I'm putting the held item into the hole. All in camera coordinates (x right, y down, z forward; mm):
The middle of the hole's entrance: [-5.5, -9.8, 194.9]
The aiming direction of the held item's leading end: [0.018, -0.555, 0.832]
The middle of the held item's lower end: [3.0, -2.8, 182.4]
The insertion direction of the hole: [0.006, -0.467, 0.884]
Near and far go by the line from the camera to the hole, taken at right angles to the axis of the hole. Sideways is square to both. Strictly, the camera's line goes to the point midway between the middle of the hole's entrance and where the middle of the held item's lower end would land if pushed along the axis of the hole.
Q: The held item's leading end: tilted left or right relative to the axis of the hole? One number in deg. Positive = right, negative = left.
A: 1
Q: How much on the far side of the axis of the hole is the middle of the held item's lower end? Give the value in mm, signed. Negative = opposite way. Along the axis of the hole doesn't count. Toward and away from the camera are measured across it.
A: 0.1
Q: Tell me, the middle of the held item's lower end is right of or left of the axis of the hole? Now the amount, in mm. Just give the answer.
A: right, 8.6 mm
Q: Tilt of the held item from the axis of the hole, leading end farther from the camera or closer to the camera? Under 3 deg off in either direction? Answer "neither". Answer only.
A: closer
